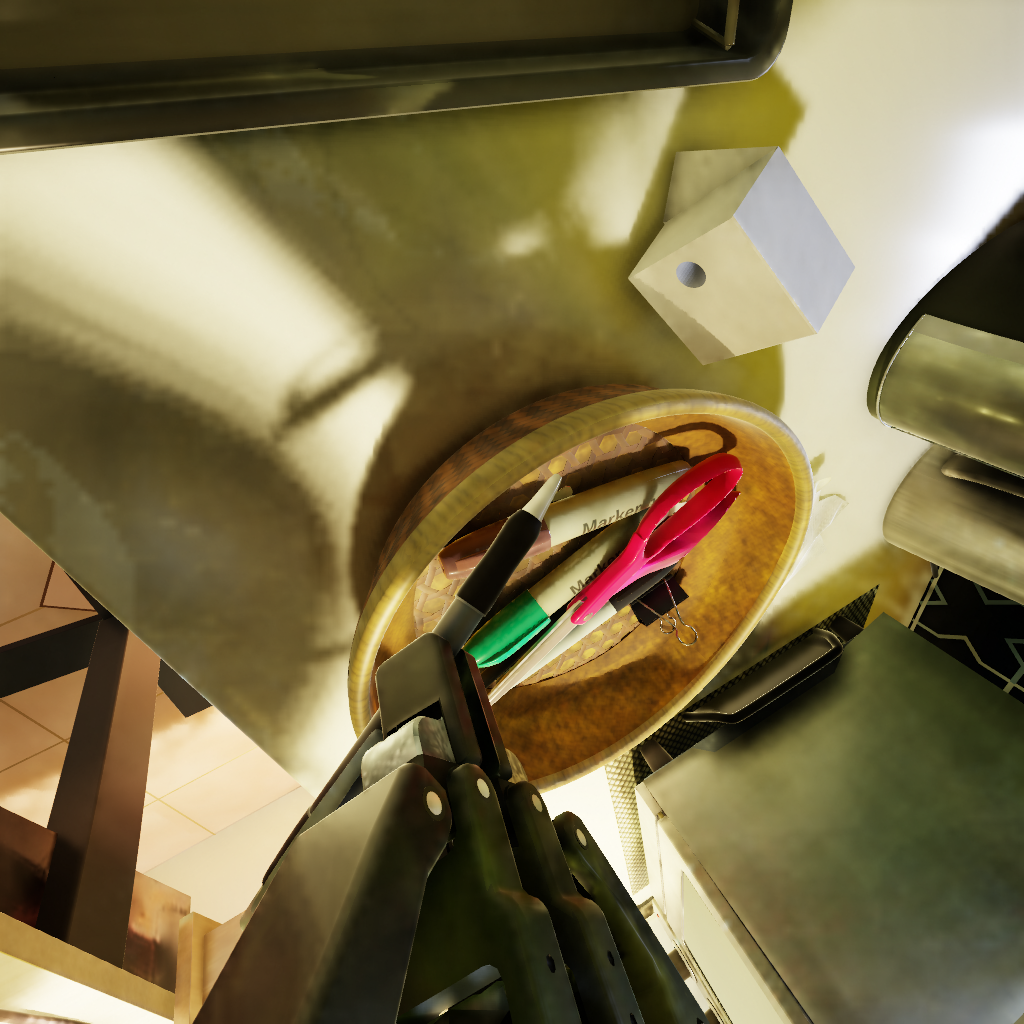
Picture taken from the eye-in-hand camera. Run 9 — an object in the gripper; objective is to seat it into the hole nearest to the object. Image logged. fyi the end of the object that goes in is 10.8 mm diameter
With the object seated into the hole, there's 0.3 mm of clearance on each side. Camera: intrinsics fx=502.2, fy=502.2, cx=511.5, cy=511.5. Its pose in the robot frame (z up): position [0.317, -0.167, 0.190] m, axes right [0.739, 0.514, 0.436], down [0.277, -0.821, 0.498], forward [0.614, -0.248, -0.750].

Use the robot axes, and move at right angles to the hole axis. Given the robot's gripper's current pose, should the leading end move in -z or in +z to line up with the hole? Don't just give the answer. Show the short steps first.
Move right ≈ 0.0 mm, along [0.75, -0.01, 0.67]
Move away from the camera ≈ 6.1 mm, along [0.60, -0.44, -0.68]
z: 0.0 × 0.67 + 6.1 × -0.68 = -4.1 mm
Answer: -z

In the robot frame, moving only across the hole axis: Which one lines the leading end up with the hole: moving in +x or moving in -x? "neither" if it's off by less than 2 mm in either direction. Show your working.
Move right ≈ 0.0 mm, along [0.75, -0.01, 0.67]
Move away from the camera ≈ 6.1 mm, along [0.60, -0.44, -0.68]
x: 0.0 × 0.75 + 6.1 × 0.6 = 3.7 mm
Answer: +x

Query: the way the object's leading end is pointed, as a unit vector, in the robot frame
[0.32, 0.90, -0.31]

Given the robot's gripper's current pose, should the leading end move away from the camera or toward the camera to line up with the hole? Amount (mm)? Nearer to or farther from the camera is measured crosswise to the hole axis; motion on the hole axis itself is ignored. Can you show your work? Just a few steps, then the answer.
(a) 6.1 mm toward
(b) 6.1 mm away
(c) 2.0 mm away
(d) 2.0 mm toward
Leading end at (558, 475), hole at (690, 275)
Gap along the axis ≈ 92.8 mm
Pushed straight in, it lands at (698, 263)
Its miss has a component of 13.5 px toward the camera
Scale that way ≈ 2.22 px/mm
Offset = 13.5 / 2.22 = 6.1 mm
Answer: b

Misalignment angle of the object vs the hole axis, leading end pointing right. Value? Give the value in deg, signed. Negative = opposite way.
1

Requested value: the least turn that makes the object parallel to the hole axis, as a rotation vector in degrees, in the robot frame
[0, 0, 1]

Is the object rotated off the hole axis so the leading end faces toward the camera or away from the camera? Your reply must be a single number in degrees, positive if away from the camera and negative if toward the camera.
1
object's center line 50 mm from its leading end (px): (466, 610)
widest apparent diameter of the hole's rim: 31 px
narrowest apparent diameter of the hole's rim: 24 px
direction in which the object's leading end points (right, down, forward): [0.56, -0.80, 0.21]
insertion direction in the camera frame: [0.54, -0.81, 0.20]
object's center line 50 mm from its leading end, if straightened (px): (469, 612)
